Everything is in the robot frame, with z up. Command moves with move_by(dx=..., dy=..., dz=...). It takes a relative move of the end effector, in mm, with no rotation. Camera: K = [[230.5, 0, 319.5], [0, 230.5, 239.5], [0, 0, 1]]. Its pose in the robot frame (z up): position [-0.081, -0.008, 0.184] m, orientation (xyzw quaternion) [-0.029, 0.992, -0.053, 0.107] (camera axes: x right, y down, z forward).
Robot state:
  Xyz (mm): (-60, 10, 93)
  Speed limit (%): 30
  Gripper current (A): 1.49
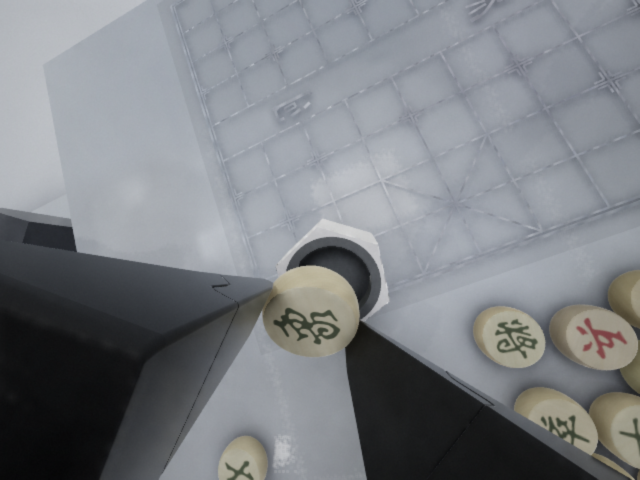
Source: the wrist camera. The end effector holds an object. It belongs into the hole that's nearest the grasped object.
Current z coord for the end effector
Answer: 93
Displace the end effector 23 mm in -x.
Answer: move_by(dx=-23, dy=0, dz=0)
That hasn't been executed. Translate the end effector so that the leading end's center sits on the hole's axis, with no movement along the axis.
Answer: move_by(dx=-7, dy=0, dz=-1)
